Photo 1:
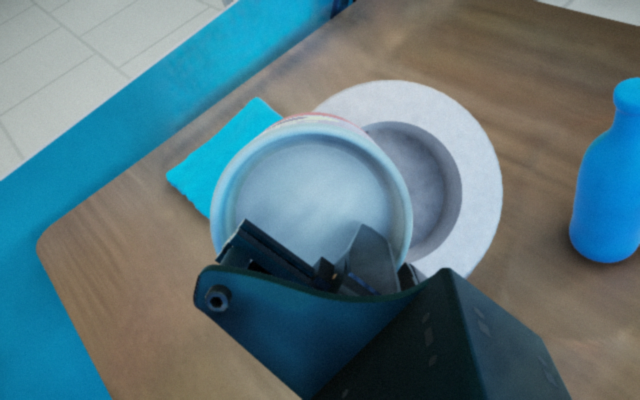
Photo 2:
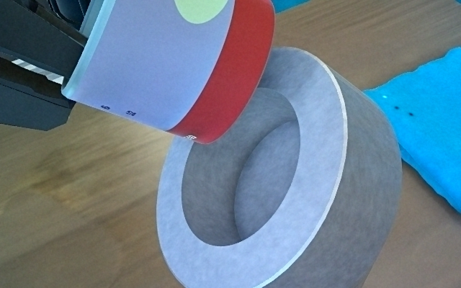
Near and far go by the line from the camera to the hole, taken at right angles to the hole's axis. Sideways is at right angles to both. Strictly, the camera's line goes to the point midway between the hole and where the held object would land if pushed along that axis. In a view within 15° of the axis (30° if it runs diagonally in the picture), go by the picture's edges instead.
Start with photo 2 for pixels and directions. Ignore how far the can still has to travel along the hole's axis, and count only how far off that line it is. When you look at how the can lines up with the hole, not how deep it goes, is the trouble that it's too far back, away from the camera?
Yes
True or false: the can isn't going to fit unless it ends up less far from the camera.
True
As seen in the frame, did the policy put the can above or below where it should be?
Above
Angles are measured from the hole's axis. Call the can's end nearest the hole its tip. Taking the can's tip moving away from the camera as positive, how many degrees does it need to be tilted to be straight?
13°
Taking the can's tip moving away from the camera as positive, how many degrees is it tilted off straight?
-13°
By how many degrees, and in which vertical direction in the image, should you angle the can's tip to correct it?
6° down
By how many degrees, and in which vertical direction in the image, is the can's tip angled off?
6° up
